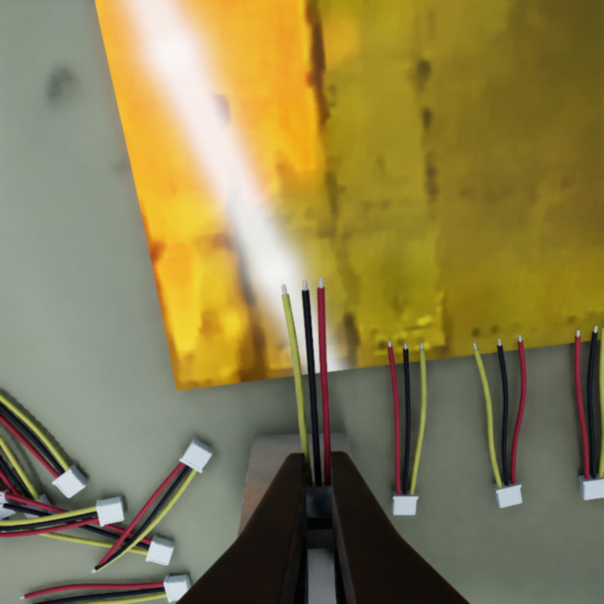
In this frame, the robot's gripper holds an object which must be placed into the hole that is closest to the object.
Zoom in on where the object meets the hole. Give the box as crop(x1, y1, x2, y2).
crop(210, 360, 410, 560)
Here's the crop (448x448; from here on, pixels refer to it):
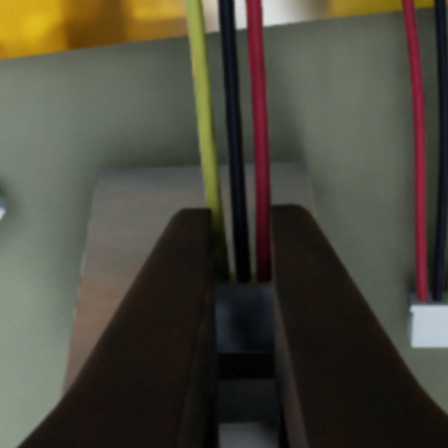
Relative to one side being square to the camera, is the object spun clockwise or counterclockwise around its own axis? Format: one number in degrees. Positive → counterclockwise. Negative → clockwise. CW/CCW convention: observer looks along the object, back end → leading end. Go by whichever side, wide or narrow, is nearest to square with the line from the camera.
-3
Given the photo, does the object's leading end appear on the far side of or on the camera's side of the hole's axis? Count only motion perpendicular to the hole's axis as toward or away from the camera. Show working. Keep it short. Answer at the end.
Leading end at (245, 345), hole at (247, 363)
Gap along the axis ≈ 3.2 mm
Pushed straight in, it lands at (247, 376)
Its miss has a component of 13.5 px towards the camera
Scale that way ≈ 7.08 px/mm
Offset = 13.5 / 7.08 = 1.9 mm
=> Camera's side
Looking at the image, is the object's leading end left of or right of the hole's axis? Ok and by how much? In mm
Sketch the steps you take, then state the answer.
Leading end at (245, 345), hole at (247, 363)
Gap along the axis ≈ 3.2 mm
Pushed straight in, it lands at (247, 376)
Its miss has a component of 1.2 px left
Scale that way ≈ 11.09 px/mm
Offset = 1.2 / 11.09 = 0.1 mm
=> Left, 0.1 mm
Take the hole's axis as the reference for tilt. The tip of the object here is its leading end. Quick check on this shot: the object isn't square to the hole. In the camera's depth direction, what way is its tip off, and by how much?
Toward the camera, 3°
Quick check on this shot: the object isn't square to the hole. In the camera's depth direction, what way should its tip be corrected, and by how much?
Away from the camera, 3°
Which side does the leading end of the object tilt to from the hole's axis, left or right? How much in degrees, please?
0°
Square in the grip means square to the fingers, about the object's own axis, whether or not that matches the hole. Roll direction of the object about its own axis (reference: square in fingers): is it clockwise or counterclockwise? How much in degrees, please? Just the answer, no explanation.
Clockwise, 2°
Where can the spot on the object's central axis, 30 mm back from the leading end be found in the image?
(234, 23)
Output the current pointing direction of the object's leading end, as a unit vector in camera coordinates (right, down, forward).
[0.04, 0.98, 0.20]
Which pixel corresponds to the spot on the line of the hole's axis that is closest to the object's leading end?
(246, 332)
